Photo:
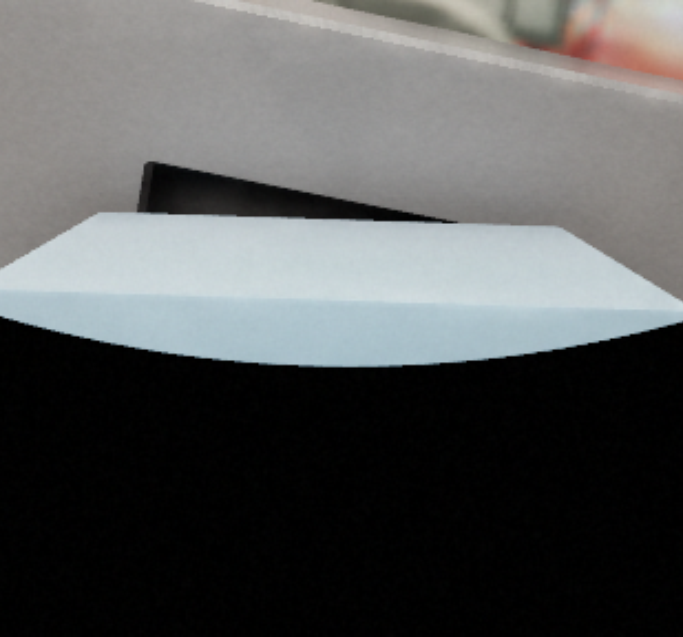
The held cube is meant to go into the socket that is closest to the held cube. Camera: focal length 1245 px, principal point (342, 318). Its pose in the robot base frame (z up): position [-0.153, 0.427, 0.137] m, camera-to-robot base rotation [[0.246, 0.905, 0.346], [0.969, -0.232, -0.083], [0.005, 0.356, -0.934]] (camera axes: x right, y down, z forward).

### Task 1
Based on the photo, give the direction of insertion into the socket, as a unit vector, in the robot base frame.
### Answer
[0.00, 0.00, -1.00]
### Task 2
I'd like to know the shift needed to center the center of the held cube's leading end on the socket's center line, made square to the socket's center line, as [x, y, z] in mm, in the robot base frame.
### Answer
[-0.4, 0.8, 0.0]
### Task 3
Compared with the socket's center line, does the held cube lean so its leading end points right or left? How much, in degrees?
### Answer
0°
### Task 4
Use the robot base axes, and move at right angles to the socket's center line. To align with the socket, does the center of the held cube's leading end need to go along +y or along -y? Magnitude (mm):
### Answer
+y, 0.8 mm
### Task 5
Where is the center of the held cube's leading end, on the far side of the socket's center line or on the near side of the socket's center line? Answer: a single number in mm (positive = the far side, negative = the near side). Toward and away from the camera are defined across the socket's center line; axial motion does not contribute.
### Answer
+0.6
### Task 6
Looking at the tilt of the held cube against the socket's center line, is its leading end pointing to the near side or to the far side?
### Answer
Far side
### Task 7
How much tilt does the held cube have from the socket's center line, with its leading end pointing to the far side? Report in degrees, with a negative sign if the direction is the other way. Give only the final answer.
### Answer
+10
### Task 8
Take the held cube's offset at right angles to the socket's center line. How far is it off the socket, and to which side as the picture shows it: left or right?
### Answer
0.7 mm to the left
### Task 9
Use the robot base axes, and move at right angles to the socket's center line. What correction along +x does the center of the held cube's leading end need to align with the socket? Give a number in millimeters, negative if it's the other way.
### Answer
-0.4
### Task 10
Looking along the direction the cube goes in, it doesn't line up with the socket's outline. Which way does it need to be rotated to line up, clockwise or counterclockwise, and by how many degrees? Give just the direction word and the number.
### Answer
clockwise 10
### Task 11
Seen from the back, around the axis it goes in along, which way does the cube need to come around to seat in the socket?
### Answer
Clockwise
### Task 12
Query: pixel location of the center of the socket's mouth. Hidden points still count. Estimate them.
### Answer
(328, 416)
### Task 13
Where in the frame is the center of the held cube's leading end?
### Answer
(323, 447)
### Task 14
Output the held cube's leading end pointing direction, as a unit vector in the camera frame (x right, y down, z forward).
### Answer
[-0.01, -0.19, 0.98]
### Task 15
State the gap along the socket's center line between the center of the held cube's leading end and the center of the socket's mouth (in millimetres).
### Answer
8.3 mm
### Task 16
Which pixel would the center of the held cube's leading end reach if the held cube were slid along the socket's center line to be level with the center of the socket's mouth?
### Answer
(323, 420)
